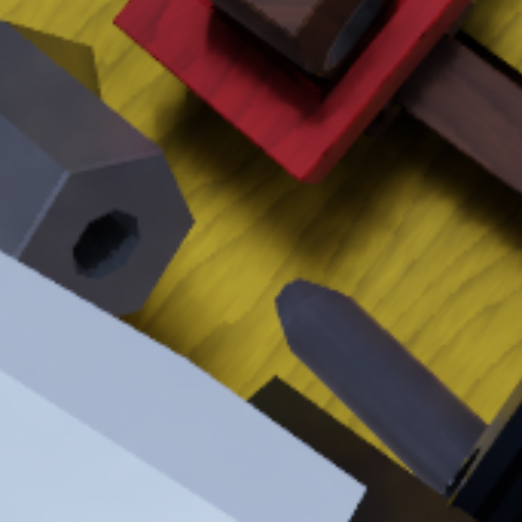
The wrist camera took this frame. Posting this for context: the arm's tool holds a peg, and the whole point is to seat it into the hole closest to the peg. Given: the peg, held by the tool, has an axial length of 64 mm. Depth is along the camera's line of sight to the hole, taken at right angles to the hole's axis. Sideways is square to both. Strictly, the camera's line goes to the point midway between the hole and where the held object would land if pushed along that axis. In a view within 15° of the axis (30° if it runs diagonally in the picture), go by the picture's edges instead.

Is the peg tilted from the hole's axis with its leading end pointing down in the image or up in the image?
Up
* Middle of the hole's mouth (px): (106, 245)
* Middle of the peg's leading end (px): (291, 295)
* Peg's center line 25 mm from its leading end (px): (445, 443)
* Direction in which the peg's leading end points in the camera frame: [-0.60, -0.52, 0.61]
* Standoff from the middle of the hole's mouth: 24.9 mm
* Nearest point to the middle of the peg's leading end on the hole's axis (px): (253, 373)
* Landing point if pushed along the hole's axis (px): (141, 170)
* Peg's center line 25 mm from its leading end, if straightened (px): (465, 440)
